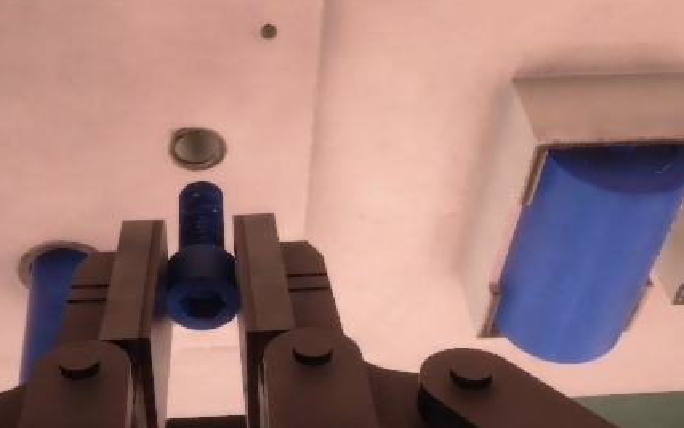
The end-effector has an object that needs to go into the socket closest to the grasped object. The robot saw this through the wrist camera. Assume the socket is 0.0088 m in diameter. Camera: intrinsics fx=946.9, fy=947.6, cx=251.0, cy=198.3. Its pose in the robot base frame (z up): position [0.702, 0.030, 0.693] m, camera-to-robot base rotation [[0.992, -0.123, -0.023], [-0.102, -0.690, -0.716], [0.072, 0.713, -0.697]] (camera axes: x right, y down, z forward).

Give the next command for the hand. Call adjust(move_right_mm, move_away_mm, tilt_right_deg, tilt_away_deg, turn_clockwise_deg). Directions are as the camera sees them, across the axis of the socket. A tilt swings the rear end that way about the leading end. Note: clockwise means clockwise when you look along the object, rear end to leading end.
adjust(-0.4, 9.5, 1, 7, 0)

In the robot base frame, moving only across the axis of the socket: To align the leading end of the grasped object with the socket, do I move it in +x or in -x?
-x

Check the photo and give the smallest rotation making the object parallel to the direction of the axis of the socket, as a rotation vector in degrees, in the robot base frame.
[7, 0, 0]

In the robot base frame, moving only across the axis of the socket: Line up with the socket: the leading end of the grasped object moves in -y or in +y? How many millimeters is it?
9.4 mm -y

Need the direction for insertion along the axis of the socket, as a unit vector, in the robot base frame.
[0.00, 0.00, -1.00]

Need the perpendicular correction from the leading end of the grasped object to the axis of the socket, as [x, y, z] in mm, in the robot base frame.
[-1.5, -9.4, 0.0]
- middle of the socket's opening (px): (196, 149)
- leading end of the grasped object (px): (201, 196)
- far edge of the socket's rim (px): (197, 164)
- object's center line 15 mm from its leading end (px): (201, 250)
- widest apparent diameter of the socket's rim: 42 px
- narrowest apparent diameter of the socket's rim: 31 px
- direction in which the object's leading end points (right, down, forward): [-0.05, -0.63, 0.78]
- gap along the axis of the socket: 23.3 mm
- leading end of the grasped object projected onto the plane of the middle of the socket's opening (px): (196, 114)
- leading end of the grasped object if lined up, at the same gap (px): (200, 231)
